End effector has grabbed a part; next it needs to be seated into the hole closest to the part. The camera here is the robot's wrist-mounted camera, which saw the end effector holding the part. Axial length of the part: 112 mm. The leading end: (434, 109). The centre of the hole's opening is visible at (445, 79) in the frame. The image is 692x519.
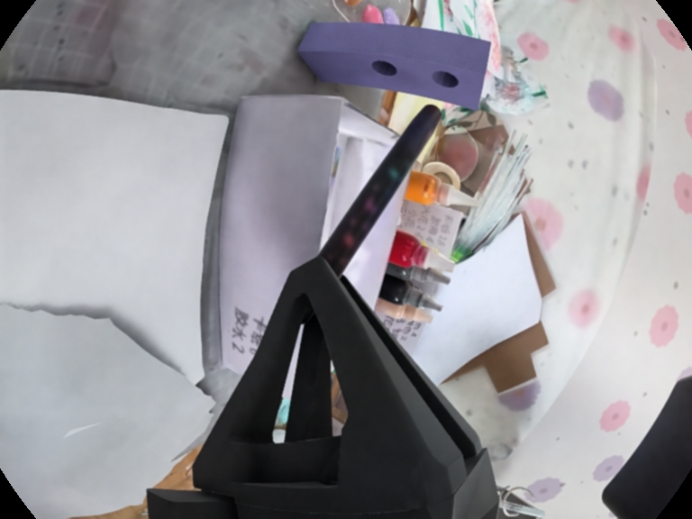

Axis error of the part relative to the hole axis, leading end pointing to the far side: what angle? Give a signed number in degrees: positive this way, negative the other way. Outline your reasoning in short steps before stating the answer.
If it were straight, the part would be seen about 62° from end-on
It's seen about 48° from end-on
Its rear end leans 62 - 48 = 14° to the near side, so its leading end points to the far side
Answer: 14
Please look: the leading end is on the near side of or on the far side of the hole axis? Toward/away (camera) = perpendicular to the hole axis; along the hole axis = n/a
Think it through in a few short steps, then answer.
Leading end at (434, 109), hole at (445, 79)
Gap along the axis ≈ 21.7 mm
Pushed straight in, it lands at (444, 75)
Its miss has a component of 4.1 px to the near side
Scale that way ≈ 1.06 px/mm
Offset = 4.1 / 1.06 = 3.9 mm
Answer: Near side
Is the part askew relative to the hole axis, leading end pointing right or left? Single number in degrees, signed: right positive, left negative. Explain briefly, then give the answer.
Leading end at (434, 109)
50 mm back along its center line: (380, 188)
If it were straight, that would be at (403, 207)
The difference has a component of 26.2 px left
At about 2.41 px/mm, that's 26.2 / 2.41 = 10.9 mm
Its rear end leans asin(10.9 / 50) = 13° that way, so its leading end points right
Answer: 13
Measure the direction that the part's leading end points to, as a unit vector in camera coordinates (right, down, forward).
[0.55, -0.83, 0.10]
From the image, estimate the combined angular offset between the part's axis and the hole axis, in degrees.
19°
